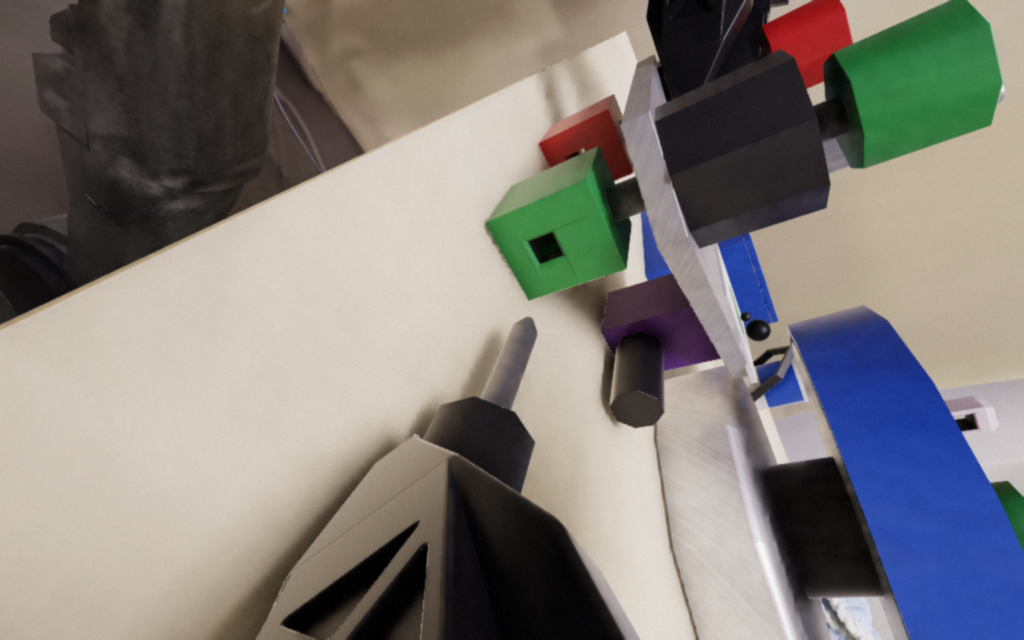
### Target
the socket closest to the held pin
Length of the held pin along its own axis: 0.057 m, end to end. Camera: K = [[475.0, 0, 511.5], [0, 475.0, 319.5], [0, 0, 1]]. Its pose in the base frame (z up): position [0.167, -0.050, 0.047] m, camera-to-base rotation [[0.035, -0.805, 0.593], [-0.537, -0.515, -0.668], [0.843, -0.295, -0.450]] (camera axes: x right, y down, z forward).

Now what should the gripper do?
Move the held pin 2.5 mm left and 3.1 mm to the near side. Then push it straight in.
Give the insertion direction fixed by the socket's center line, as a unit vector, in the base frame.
[0.93, -0.37, 0.02]
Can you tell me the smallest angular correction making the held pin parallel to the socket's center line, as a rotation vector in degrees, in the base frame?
[0, 0, 0]
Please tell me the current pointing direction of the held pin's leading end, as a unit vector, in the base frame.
[0.93, -0.38, 0.01]
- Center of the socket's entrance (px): (545, 249)
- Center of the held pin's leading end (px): (528, 320)
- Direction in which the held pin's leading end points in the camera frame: [0.25, -0.55, 0.80]
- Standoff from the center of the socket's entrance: 22.4 mm
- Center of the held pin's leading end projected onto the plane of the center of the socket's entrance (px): (550, 265)
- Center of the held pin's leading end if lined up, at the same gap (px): (521, 302)
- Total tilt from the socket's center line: 1 degree
